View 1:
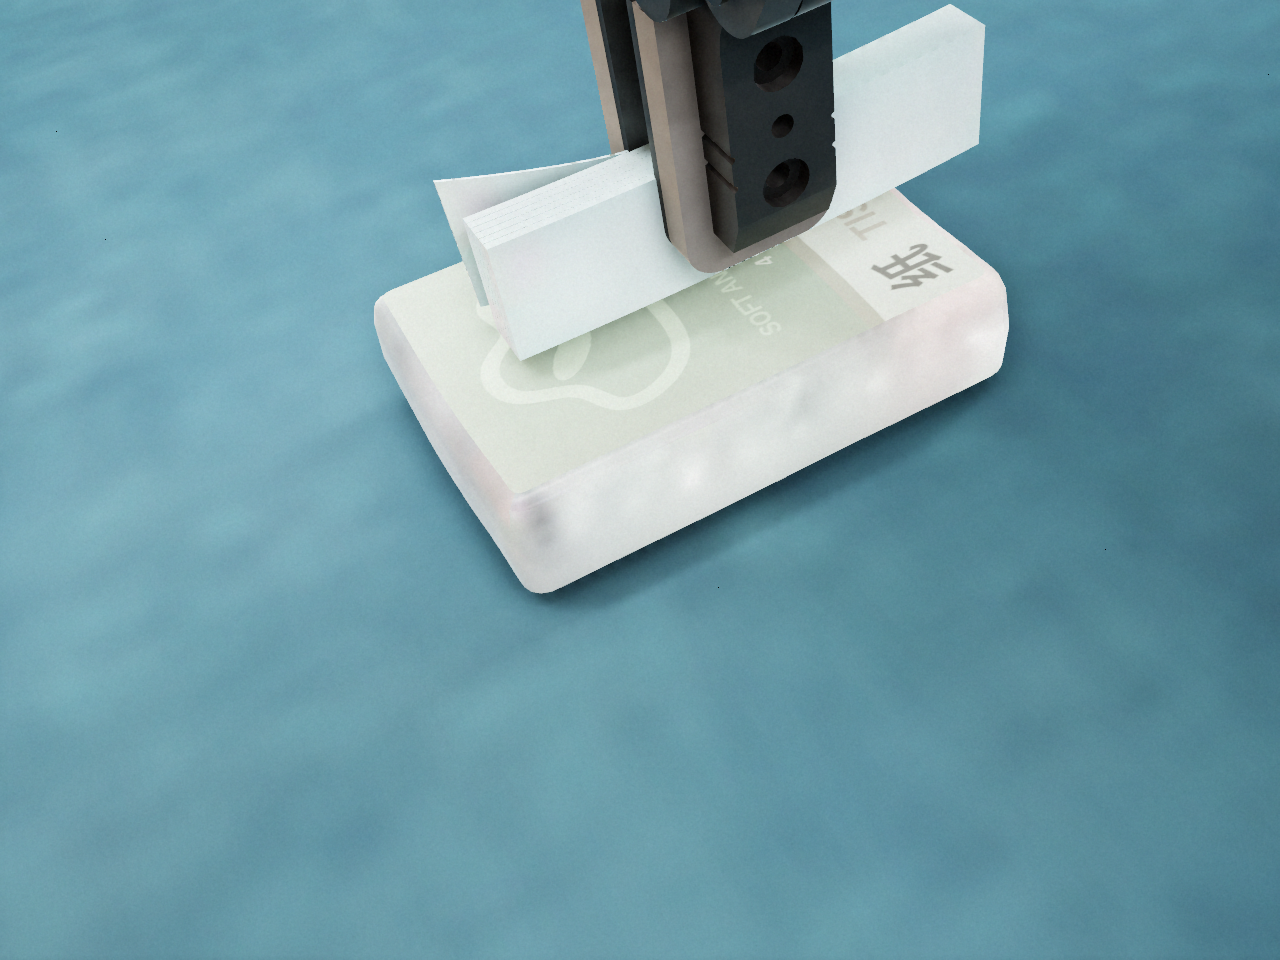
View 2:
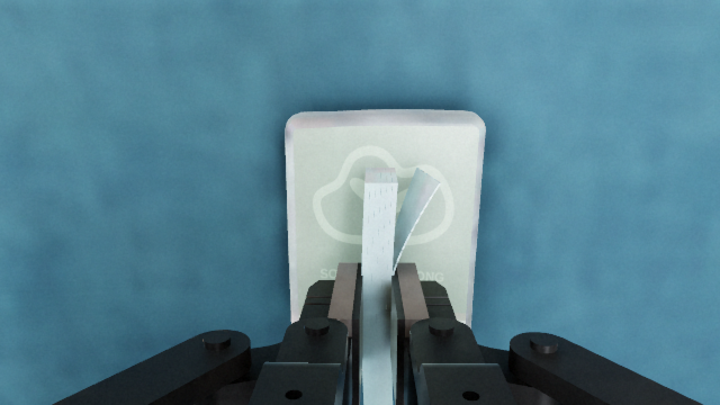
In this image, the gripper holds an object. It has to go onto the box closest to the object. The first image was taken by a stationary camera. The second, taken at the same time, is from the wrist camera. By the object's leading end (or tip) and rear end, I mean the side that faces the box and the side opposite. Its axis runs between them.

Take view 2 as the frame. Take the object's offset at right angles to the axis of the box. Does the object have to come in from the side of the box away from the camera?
Yes

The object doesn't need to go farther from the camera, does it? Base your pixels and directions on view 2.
No, it doesn't.

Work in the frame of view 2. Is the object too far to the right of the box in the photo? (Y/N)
N

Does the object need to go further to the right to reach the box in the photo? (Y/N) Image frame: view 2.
Y

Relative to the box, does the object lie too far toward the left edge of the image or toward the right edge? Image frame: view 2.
It lies too far toward the left edge.
